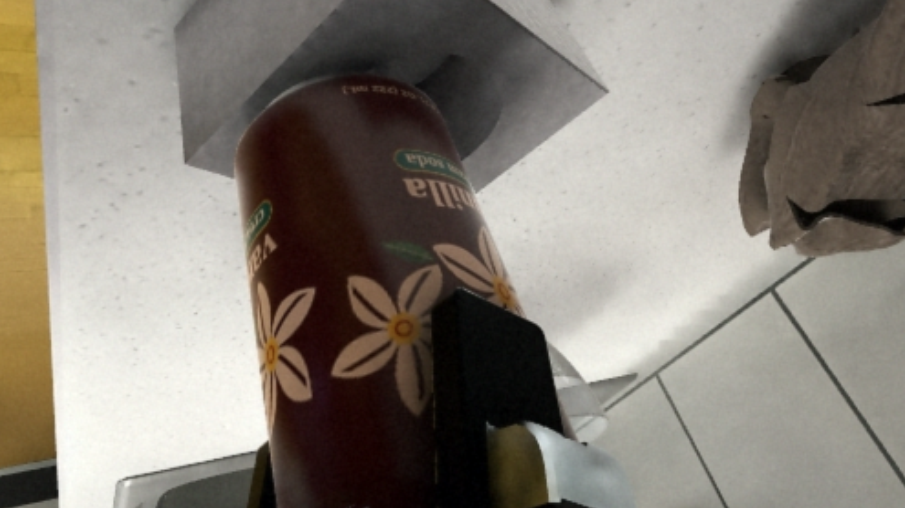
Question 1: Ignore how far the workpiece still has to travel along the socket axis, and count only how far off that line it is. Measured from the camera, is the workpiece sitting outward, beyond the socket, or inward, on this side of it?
Inward
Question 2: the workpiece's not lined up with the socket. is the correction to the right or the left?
to the right
